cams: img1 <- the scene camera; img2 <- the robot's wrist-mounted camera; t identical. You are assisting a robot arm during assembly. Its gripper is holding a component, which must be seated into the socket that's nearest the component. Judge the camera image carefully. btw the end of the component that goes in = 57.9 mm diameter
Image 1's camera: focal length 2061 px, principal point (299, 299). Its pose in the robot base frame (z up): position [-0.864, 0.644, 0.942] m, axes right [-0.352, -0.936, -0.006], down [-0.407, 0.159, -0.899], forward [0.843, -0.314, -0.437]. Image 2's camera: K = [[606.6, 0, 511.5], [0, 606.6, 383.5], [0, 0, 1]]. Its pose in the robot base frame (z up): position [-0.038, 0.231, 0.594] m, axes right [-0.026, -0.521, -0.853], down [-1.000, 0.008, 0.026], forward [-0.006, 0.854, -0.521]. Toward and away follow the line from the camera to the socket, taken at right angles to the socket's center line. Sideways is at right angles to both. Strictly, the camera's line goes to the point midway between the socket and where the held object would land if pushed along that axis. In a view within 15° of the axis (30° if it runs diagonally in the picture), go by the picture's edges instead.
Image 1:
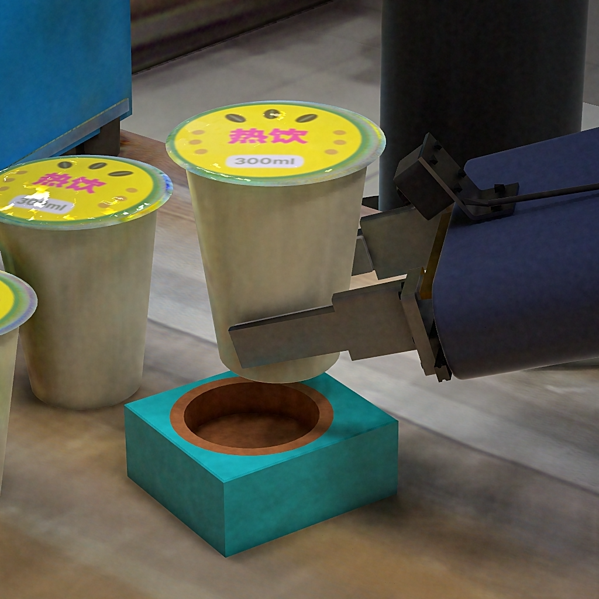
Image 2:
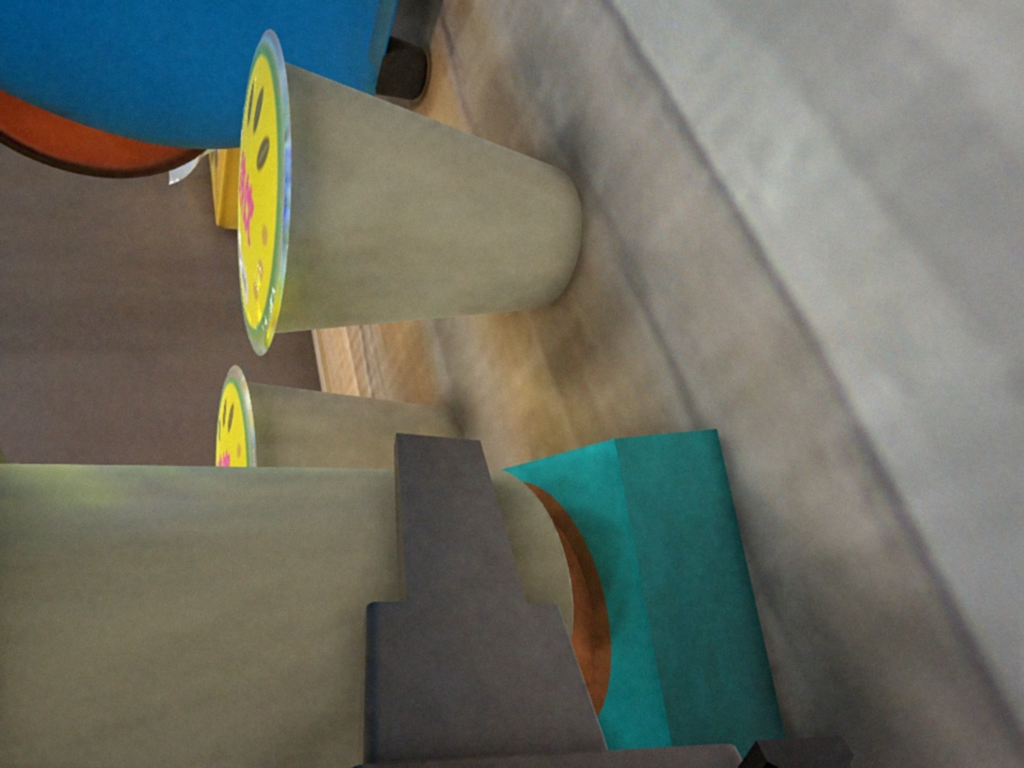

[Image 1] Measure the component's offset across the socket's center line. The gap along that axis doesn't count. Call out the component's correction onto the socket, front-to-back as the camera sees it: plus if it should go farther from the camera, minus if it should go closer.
-23 mm
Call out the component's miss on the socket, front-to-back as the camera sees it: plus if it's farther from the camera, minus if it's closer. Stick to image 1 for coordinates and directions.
+23 mm
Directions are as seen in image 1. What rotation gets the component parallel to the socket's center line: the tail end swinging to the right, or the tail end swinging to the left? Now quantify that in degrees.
0°
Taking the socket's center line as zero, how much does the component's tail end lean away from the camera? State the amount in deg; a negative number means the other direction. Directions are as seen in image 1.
-1
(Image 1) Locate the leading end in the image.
(279, 355)
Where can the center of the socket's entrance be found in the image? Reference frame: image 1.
(251, 414)
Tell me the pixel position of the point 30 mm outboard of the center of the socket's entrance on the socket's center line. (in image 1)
(250, 354)
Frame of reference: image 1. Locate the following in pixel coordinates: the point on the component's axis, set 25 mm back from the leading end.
(278, 306)
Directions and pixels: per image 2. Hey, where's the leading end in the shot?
(514, 575)
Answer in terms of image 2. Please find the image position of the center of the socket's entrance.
(530, 603)
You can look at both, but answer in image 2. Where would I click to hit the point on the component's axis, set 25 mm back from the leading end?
(423, 597)
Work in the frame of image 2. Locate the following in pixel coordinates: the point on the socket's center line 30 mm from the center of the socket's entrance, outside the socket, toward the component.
(439, 627)
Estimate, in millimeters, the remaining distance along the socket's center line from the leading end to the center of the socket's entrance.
17 mm
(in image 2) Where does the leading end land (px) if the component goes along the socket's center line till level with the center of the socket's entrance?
(568, 563)
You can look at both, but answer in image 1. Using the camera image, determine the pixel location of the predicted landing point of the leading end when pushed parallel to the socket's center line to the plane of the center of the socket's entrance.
(280, 389)
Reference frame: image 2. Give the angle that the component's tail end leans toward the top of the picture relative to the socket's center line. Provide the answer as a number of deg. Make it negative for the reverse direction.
-1
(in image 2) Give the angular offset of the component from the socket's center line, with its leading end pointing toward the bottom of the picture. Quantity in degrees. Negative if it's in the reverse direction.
-1
